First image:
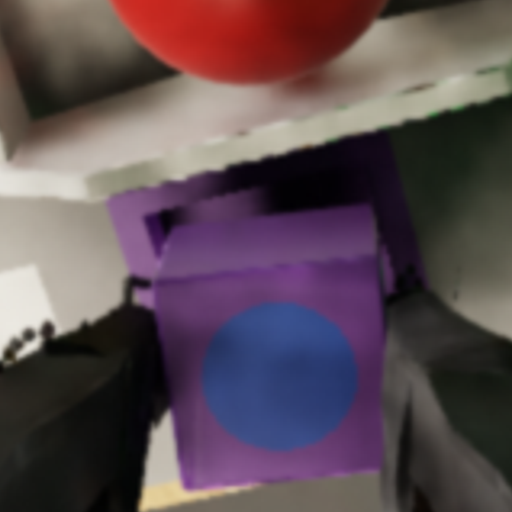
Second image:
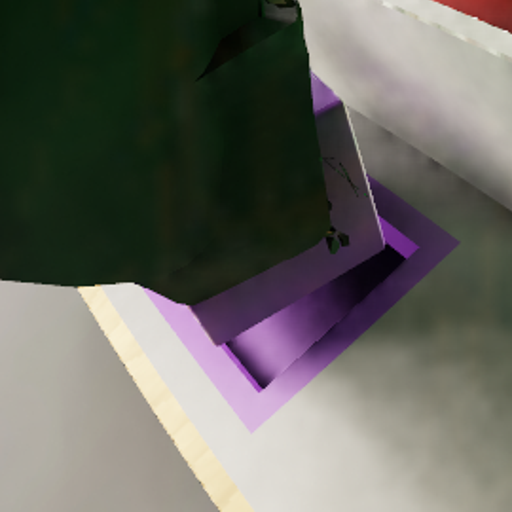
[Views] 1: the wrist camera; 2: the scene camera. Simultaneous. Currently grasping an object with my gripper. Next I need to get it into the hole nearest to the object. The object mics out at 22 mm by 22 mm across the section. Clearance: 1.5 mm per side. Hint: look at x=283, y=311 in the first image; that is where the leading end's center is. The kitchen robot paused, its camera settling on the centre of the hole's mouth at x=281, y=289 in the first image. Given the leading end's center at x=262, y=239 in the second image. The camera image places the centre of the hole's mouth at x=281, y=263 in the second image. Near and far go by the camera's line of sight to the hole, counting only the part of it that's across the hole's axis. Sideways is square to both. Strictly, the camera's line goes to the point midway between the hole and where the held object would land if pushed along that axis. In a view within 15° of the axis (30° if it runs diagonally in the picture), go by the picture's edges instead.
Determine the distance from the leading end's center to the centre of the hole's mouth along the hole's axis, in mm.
5.7
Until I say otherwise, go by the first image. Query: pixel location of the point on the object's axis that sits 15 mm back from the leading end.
x=280, y=354
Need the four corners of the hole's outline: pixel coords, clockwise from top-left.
x=141, y=214, x=365, y=162, x=416, y=362, x=202, y=408
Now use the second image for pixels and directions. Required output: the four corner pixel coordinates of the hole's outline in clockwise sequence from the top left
x=165, y=274, x=301, y=155, x=419, y=250, x=256, y=394
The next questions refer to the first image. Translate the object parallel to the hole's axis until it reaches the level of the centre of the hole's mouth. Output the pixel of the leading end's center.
x=284, y=290
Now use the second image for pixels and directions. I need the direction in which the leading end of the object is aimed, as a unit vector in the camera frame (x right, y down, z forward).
[0.29, 0.57, 0.77]
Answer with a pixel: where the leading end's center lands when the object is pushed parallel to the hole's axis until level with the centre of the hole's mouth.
x=282, y=265
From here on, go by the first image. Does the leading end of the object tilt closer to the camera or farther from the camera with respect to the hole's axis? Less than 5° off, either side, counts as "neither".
farther
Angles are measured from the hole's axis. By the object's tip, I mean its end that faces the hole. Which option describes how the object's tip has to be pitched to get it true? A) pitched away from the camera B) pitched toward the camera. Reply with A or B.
B
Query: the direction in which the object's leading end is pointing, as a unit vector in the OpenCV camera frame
[0.03, -0.25, 0.97]
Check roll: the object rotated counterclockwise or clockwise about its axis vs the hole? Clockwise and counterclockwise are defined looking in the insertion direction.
clockwise
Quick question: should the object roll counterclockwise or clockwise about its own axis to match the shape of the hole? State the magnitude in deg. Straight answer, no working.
7° counterclockwise
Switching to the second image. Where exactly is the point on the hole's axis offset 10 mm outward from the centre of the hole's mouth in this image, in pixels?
x=245, y=216
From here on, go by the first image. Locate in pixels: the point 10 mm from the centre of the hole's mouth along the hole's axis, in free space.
x=278, y=328
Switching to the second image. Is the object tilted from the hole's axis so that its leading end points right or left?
left
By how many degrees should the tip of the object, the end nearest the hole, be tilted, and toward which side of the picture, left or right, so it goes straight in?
8° to the right
